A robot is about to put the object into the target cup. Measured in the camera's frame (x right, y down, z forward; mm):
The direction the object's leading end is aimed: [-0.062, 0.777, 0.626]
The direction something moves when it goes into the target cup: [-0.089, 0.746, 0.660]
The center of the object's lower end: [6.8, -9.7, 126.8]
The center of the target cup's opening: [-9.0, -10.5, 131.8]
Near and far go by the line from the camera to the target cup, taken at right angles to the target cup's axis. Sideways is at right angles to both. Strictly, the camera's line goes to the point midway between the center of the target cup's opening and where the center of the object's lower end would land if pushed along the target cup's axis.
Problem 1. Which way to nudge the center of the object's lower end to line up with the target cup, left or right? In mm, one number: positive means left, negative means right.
15.8

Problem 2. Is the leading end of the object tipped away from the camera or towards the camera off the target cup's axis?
towards

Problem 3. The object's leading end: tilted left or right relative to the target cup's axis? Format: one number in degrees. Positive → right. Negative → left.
1.7

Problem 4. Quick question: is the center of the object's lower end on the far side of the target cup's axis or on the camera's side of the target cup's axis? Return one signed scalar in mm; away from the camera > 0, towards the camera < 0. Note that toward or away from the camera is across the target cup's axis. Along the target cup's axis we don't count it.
-3.4
